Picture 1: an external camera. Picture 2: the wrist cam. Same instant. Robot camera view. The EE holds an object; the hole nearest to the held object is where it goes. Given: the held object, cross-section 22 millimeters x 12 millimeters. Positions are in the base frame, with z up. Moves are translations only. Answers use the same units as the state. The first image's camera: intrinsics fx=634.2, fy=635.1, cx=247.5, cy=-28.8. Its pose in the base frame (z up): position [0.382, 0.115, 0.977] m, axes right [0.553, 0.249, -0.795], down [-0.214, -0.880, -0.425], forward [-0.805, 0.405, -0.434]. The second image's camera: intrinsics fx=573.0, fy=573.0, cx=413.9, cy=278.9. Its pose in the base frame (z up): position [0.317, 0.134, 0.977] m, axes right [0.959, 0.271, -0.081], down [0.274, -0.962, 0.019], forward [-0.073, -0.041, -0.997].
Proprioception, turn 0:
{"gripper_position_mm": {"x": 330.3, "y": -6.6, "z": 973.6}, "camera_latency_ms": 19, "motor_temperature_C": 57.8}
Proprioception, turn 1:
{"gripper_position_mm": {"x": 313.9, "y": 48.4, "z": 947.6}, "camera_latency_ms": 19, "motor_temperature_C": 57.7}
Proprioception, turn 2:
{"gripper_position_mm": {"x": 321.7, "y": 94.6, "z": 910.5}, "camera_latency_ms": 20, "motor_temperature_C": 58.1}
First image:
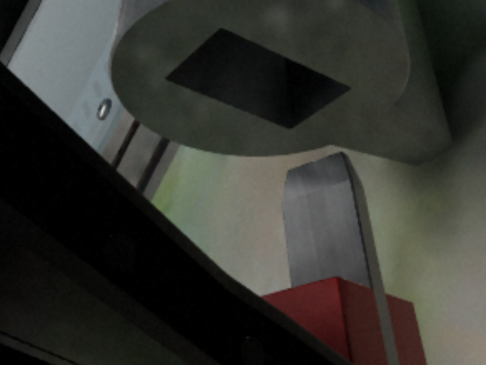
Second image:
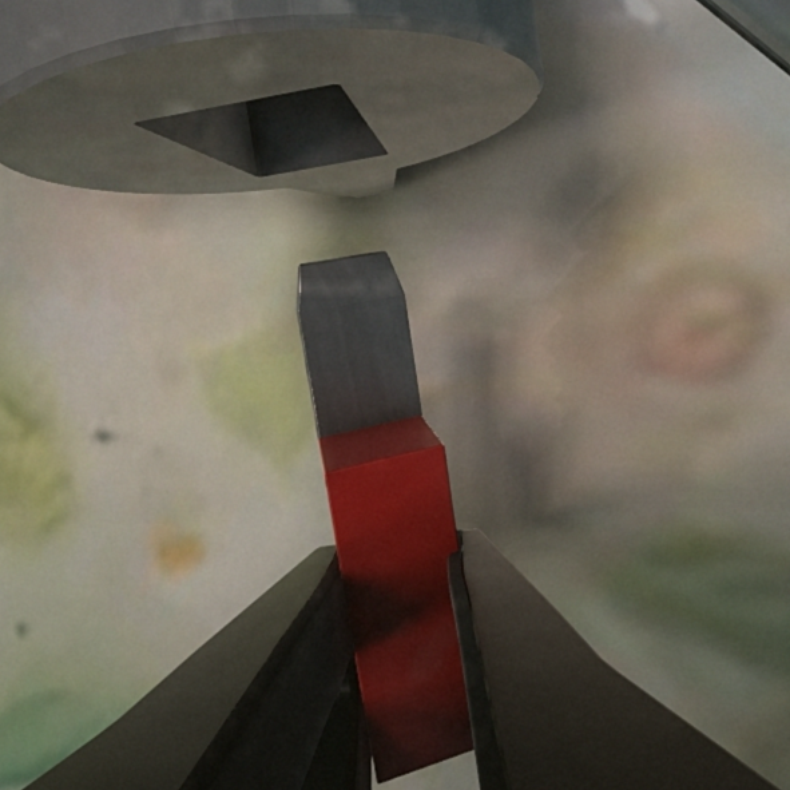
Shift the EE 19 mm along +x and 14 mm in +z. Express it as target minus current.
{"x": 19.0, "y": 0.0, "z": 14.0}
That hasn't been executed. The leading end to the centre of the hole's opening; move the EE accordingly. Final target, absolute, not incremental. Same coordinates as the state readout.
{"x": 315.9, "y": 104.0, "z": 920.3}
